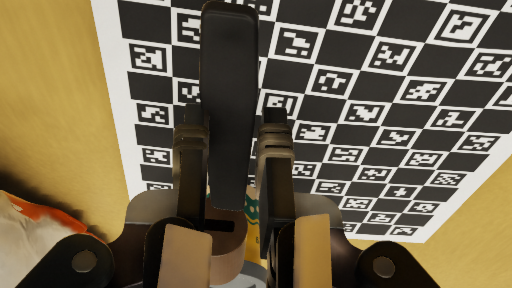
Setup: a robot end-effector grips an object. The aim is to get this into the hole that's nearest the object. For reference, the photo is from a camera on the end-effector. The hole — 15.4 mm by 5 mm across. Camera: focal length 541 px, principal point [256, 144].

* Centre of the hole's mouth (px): [215, 225]
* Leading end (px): [228, 206]
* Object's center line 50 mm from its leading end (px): [229, 137]
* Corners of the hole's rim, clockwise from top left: [197, 217], [235, 221], [234, 232], [196, 229]
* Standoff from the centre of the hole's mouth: 0.0174 m
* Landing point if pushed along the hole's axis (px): [227, 223]

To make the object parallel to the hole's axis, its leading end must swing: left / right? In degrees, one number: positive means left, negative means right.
0.4

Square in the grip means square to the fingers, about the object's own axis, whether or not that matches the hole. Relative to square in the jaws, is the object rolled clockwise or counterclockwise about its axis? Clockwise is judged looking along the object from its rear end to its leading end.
Clockwise
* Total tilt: 0.5°
